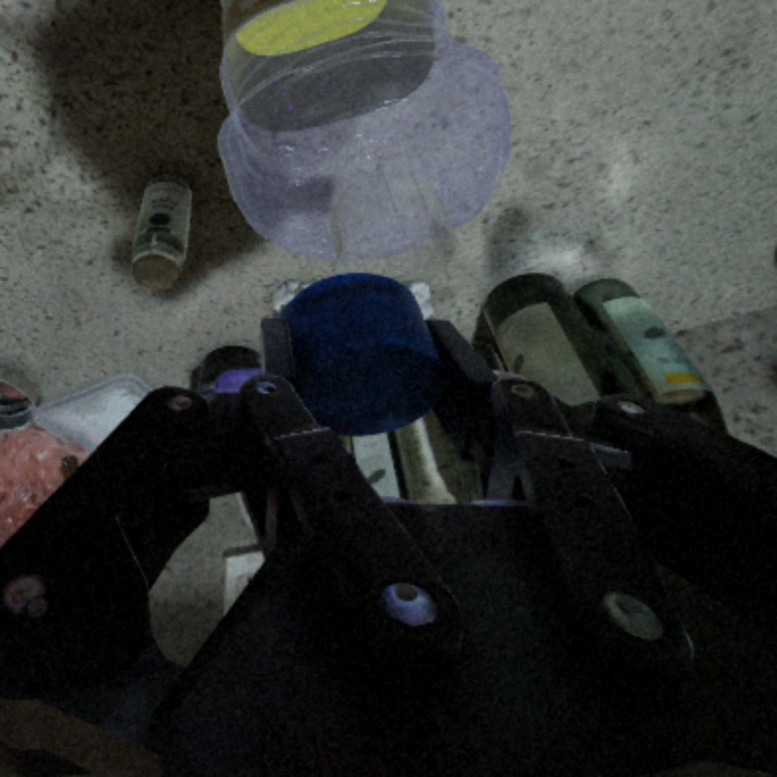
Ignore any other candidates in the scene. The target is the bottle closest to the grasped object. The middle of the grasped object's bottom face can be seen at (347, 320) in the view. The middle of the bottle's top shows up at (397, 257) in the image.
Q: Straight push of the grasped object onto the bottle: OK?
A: Not yet. Shift the grasped object 19 mm to the right and 6 mm nearer to the camera. Then guide it straight on.
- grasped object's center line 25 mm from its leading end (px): (364, 391)
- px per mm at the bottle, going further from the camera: 2.3
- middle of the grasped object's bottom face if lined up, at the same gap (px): (409, 292)
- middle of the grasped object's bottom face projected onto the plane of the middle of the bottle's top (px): (340, 285)
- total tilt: 2°
